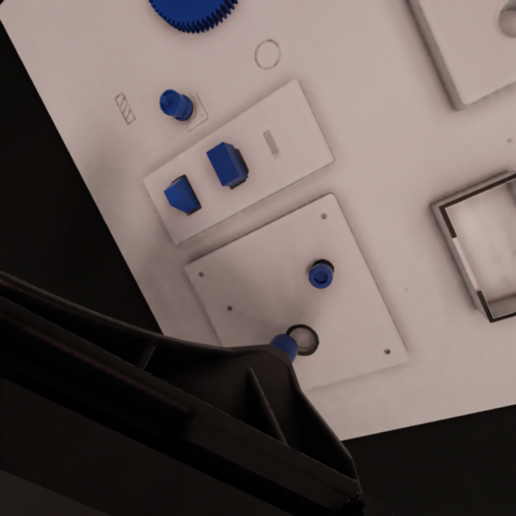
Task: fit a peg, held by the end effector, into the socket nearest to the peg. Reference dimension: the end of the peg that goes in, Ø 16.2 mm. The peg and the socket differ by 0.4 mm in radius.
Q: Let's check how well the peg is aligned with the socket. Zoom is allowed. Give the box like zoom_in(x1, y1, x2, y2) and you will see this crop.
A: zoom_in(240, 280, 340, 380)
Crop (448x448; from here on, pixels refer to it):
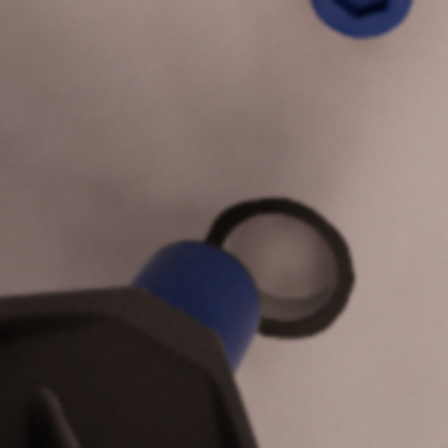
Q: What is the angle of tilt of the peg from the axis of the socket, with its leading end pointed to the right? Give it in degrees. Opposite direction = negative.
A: 4
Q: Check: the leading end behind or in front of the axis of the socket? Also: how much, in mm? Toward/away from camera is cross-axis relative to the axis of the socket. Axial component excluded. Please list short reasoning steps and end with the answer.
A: Leading end at [198, 300], socket at [278, 269]
Gap along the axis ≈ 27.6 mm
Pushed straight in, it lands at [237, 211]
Its miss has a component of 37.5 px toward the viewer
Scale that way ≈ 6.28 px/mm
Offset = 37.5 / 6.28 = 6.0 mm
Answer: 6.0 mm in front
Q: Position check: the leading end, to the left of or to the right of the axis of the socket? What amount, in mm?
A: 8.2 mm left
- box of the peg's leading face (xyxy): [137, 238, 262, 362]
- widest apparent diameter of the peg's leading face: 132 px
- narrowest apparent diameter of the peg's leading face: 115 px
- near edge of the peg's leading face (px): [220, 245]
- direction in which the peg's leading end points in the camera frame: [0.33, -0.12, 0.94]
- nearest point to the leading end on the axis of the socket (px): [244, 367]
